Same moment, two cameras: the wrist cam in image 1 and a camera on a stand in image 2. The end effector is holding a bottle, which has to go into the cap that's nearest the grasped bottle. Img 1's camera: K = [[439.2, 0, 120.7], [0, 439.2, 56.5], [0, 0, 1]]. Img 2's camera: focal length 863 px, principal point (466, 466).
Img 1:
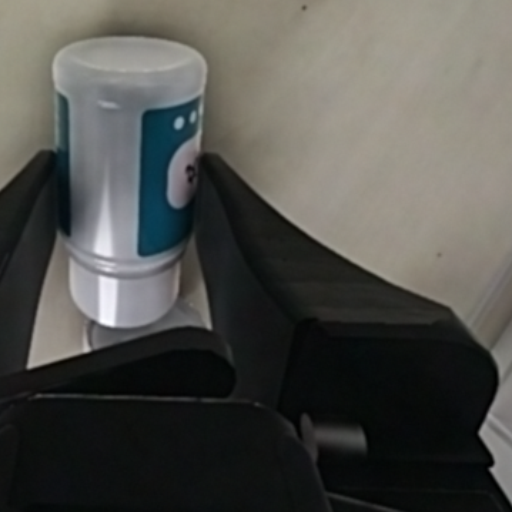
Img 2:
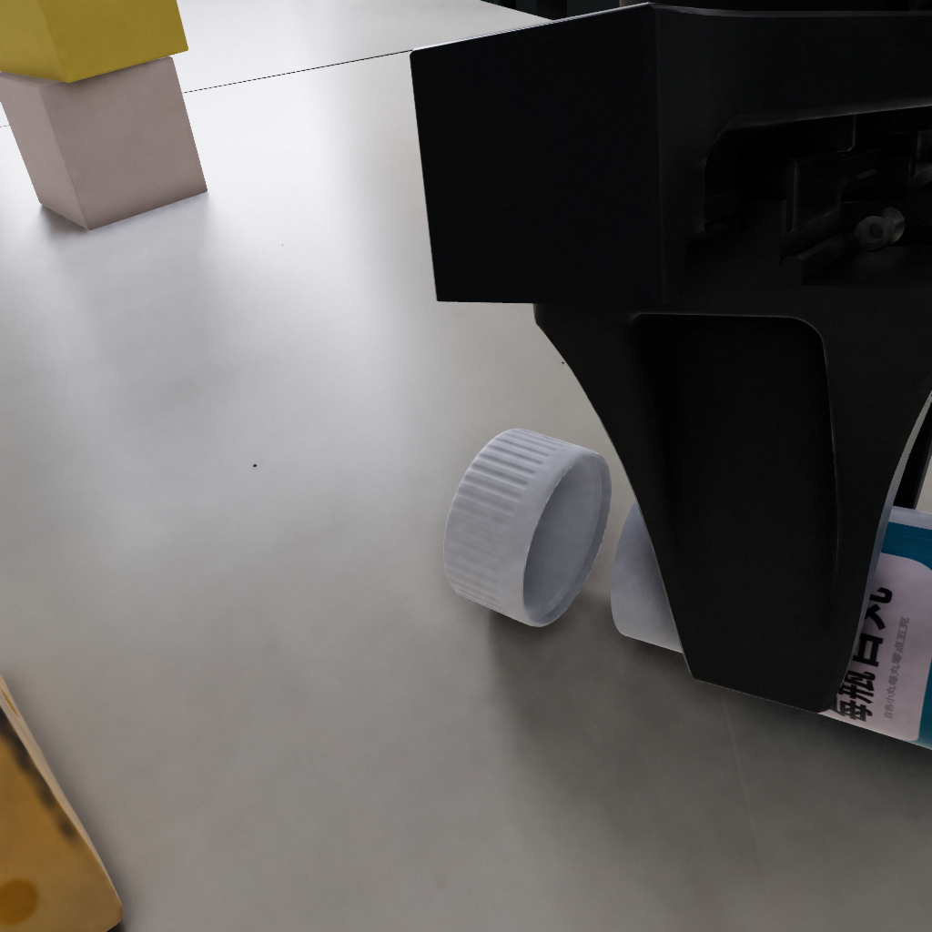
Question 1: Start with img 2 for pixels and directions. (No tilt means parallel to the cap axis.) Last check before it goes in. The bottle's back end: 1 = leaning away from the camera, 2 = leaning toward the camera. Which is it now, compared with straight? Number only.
2
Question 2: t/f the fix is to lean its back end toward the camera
false
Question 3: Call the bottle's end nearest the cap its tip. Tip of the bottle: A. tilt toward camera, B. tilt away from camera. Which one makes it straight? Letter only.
A
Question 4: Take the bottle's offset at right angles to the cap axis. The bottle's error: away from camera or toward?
Away from the camera.
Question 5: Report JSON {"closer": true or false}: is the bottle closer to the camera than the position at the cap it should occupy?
{"closer": false}
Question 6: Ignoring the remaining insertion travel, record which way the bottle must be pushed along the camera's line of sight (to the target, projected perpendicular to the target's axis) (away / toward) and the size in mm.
Toward, 6.6 mm
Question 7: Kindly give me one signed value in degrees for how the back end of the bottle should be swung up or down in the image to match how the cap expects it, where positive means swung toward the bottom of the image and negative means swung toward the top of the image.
+6°
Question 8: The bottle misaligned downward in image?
No
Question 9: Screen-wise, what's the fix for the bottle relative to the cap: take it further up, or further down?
Take it further down on the screen.
